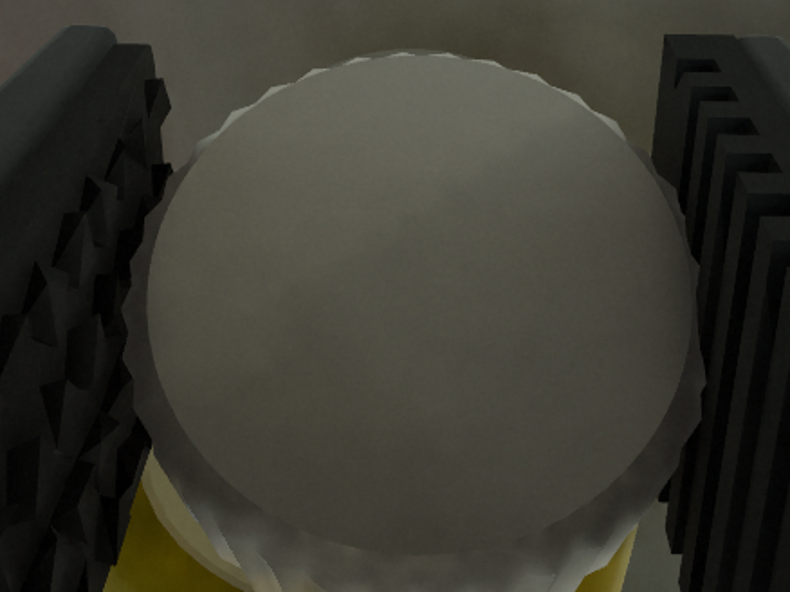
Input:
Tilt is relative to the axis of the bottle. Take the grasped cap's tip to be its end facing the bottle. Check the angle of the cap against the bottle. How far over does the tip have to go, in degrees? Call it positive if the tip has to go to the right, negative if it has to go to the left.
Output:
-3°
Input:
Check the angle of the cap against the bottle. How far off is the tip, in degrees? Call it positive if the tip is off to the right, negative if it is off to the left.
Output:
+3°
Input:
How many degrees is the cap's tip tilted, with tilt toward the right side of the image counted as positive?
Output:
3°
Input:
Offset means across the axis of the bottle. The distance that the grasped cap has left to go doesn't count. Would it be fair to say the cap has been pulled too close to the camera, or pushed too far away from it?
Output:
pulled
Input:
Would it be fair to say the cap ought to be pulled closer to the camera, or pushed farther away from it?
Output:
pushed
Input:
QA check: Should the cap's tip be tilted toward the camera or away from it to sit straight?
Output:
The tip should be tilted 3° toward the camera.
